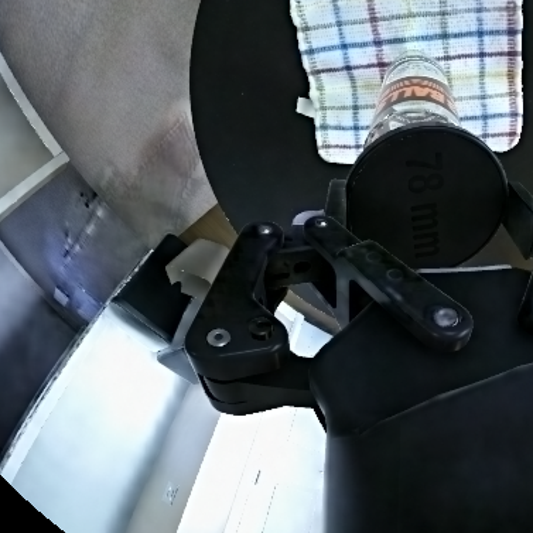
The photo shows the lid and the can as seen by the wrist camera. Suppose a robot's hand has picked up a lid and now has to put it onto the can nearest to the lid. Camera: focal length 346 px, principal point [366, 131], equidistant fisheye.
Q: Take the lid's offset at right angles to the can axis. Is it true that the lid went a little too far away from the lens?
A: No

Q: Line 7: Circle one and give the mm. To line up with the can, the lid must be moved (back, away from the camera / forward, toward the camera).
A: Back, away from the camera, 18.6 mm

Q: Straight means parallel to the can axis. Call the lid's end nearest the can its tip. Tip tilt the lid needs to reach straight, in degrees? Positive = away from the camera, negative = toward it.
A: -9°

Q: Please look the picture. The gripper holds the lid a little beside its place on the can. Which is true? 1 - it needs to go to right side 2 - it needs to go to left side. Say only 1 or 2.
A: 2

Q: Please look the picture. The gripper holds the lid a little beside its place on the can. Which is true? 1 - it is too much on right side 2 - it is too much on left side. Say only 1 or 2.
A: 1
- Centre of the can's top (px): [416, 160]
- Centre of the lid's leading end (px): [425, 201]
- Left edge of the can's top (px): [362, 161]
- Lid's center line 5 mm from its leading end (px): [427, 205]
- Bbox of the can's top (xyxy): [362, 109, 469, 204]
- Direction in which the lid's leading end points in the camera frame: [-0.01, -0.26, 0.96]
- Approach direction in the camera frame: [0.12, -0.42, 0.90]
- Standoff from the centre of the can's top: 72.3 mm
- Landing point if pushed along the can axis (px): [422, 135]
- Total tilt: 13°
